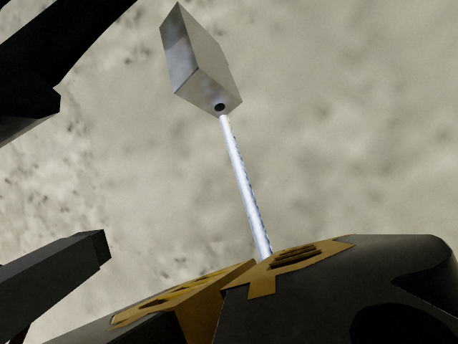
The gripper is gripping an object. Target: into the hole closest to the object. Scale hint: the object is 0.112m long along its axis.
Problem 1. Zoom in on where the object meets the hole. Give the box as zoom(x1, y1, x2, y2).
zoom(170, 90, 270, 190)
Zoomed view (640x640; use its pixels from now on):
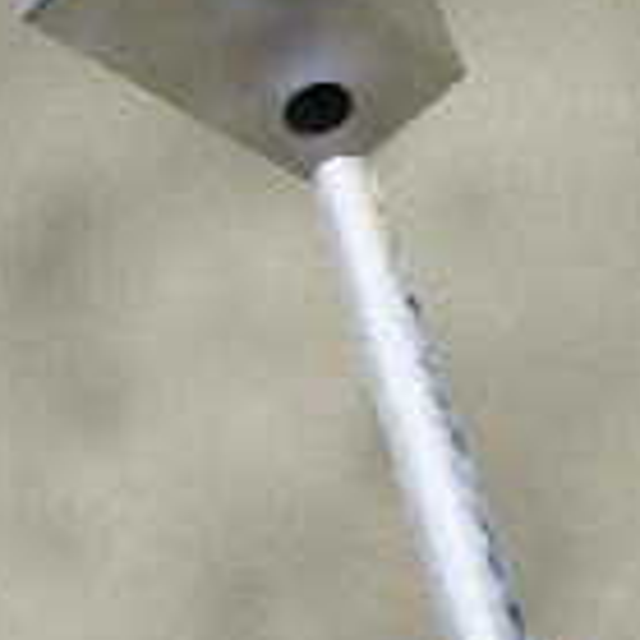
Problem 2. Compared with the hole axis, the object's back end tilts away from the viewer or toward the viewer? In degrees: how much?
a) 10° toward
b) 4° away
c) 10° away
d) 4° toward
d
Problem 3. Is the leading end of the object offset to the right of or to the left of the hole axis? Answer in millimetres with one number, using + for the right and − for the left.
0.1
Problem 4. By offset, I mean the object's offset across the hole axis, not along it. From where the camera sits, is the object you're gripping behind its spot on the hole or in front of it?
Behind
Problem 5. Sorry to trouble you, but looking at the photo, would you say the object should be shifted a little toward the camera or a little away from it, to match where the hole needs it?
toward
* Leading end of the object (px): (341, 175)
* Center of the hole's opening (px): (318, 110)
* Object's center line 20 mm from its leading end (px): (393, 340)
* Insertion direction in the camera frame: [-0.27, -0.88, 0.40]
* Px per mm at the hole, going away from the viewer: 7.4
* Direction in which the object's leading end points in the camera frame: [-0.24, -0.86, 0.45]
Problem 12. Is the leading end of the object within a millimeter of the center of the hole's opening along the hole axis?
No
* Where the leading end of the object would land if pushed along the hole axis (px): (328, 137)
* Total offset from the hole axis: 4.1 mm
